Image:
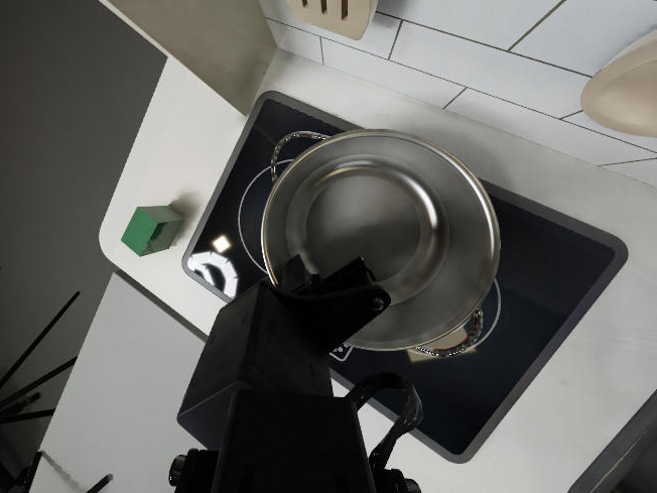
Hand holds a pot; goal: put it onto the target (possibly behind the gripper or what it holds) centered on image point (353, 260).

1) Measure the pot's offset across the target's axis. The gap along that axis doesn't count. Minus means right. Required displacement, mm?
3.4 mm
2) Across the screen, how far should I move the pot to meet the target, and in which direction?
3.4 mm to the left
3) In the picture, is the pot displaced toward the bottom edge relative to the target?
No
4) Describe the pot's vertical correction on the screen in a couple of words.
Move it down
